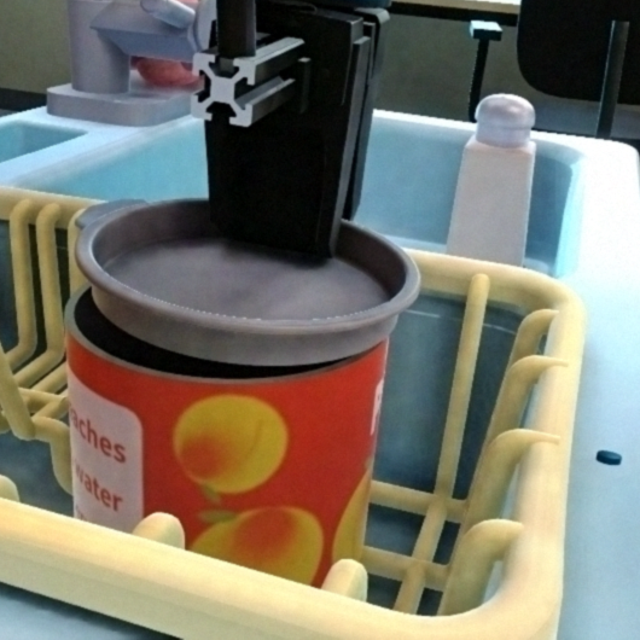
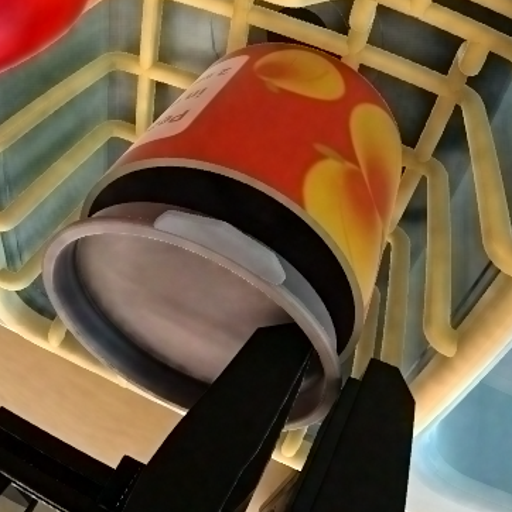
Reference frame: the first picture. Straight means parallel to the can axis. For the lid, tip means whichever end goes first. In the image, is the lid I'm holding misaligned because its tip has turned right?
No
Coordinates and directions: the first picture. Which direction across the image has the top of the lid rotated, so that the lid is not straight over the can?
Right
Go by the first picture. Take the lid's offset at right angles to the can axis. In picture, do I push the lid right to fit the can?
No
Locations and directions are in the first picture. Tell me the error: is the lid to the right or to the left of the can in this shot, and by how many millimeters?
To the right, 3.2 millimeters
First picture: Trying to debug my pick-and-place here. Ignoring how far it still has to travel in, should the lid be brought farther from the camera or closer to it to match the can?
Farther
